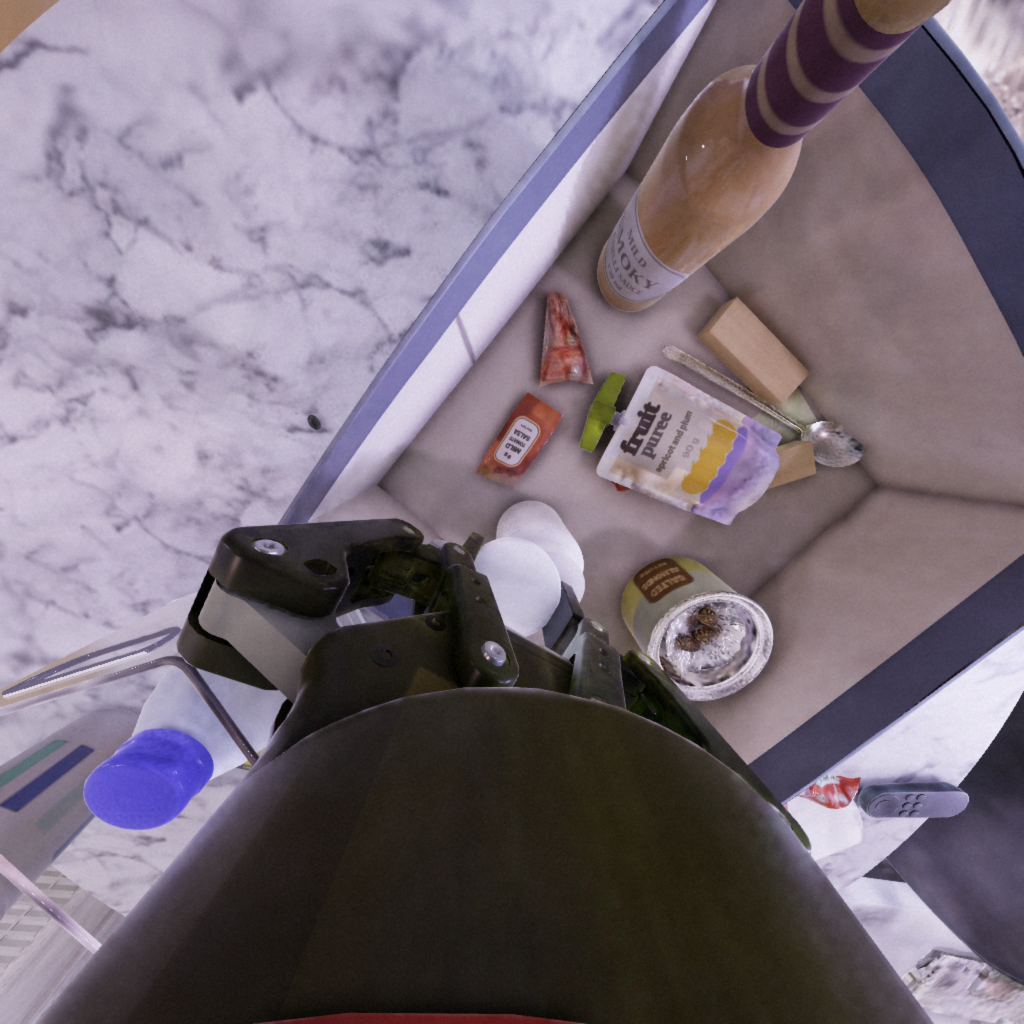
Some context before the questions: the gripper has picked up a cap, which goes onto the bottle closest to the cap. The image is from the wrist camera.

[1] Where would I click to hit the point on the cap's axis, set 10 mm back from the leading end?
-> x=510, y=590

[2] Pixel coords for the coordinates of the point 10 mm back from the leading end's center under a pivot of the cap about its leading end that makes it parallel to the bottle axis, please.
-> x=511, y=593

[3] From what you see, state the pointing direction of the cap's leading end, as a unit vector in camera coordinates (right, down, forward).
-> [-0.03, -0.08, 1.00]

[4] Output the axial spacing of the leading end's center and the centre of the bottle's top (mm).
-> 6.7 mm

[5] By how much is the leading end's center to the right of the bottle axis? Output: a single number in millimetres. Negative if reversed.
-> -17.5

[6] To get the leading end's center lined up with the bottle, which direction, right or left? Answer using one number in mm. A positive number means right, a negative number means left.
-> 17.5

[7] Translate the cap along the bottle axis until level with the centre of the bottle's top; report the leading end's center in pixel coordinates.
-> x=509, y=577

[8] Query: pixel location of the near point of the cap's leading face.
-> x=501, y=537

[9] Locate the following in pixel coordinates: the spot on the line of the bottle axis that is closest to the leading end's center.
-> x=548, y=594

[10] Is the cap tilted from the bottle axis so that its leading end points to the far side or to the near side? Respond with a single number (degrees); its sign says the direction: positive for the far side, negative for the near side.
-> 11

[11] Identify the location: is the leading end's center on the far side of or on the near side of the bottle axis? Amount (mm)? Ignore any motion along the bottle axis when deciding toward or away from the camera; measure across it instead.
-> near side, 9.8 mm

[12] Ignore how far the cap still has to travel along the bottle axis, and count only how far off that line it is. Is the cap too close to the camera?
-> Yes.

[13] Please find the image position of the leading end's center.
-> x=510, y=583

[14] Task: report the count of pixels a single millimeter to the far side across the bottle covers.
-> 1.7
